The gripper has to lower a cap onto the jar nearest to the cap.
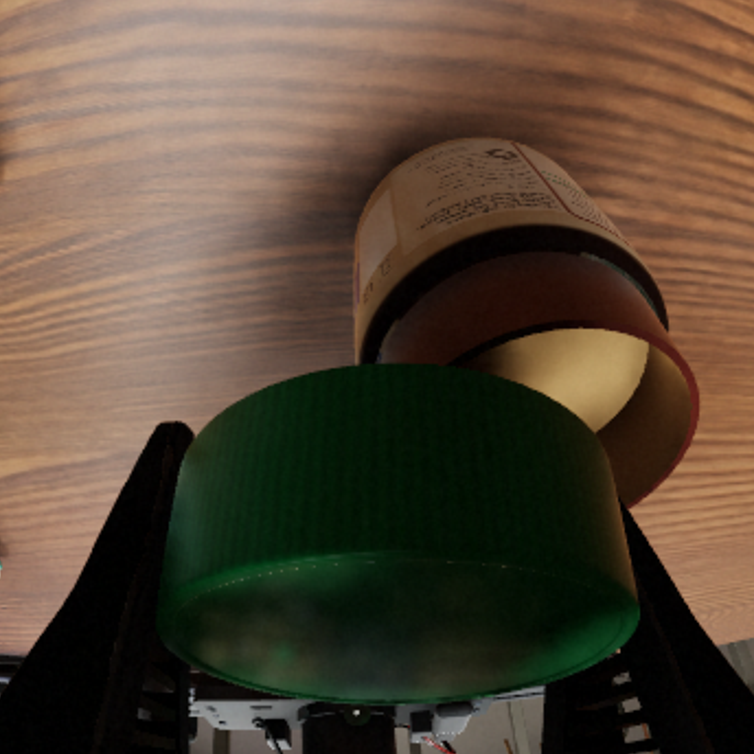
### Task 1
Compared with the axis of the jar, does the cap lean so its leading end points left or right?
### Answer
right
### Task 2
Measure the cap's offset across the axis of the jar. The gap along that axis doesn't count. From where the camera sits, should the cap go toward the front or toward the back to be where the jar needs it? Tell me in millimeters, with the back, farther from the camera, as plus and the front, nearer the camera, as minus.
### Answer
+8.3 mm
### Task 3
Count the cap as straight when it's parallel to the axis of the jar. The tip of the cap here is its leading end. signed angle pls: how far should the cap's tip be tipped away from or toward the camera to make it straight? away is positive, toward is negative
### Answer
+5°
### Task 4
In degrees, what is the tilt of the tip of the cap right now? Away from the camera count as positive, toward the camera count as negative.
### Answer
-5°
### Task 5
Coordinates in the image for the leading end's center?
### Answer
[395, 516]
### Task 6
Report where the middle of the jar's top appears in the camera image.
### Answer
[549, 454]
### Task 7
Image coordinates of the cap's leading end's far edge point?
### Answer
[435, 595]
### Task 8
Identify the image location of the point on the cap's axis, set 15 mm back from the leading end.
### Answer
[397, 605]
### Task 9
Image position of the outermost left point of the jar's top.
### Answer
[389, 489]
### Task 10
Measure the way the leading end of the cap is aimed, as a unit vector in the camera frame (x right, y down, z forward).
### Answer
[-0.04, -0.83, 0.56]
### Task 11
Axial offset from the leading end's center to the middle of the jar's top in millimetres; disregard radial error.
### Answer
12.3 mm
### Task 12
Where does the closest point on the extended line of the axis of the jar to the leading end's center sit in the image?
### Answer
[566, 509]
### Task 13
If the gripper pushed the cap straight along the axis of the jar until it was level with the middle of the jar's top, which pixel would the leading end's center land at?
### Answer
[389, 458]
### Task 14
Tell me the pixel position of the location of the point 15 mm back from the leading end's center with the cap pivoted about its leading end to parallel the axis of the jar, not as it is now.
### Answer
[404, 600]
